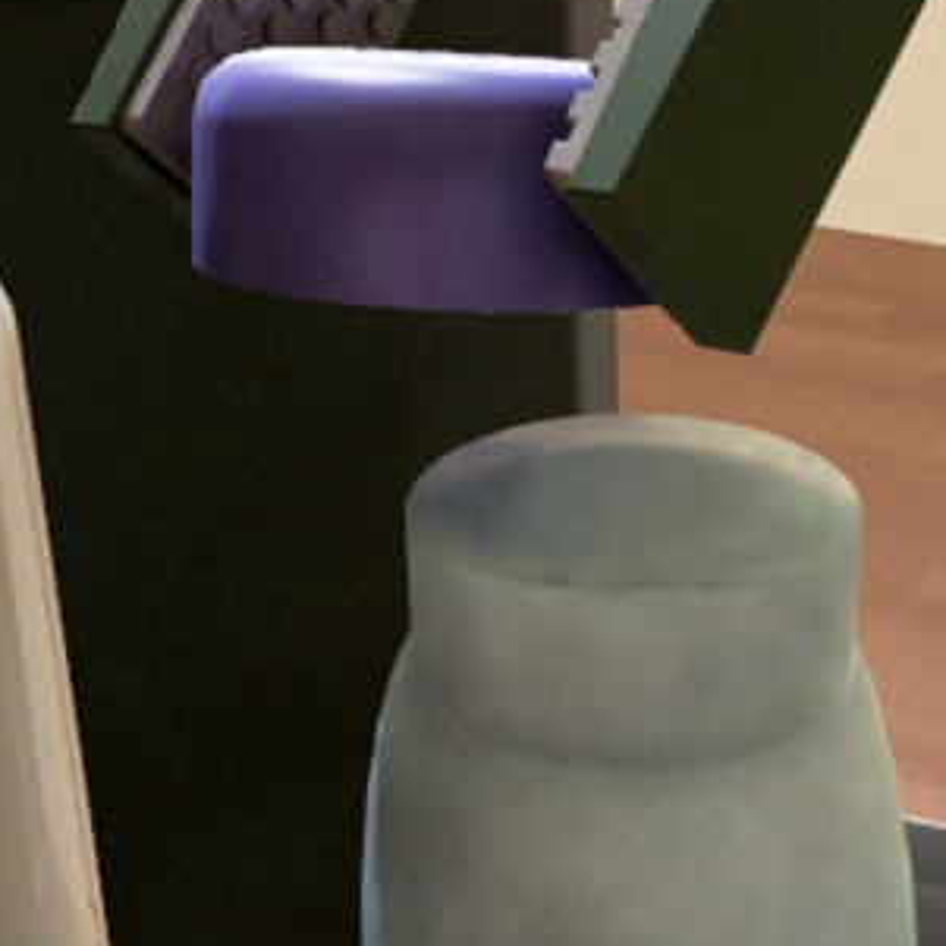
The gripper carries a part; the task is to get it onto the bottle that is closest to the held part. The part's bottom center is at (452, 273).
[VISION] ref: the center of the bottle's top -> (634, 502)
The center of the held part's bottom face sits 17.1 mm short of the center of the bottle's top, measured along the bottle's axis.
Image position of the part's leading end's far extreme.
(458, 243)
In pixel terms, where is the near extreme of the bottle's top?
(645, 612)
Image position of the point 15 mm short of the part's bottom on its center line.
(458, 88)
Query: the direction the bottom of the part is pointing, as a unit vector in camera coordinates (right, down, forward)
[-0.05, 0.97, 0.25]
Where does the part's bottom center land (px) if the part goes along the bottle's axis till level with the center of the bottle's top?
(459, 462)
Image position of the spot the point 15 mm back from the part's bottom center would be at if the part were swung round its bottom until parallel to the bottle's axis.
(446, 93)
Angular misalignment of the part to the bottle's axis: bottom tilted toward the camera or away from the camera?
toward
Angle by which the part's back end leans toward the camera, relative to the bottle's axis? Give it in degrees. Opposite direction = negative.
-12
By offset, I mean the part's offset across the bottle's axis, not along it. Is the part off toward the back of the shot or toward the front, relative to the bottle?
Toward the back
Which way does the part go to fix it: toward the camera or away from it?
Toward the camera, 9 mm.
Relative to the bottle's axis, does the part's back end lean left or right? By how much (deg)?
right, 3°
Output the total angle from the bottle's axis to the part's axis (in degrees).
12°
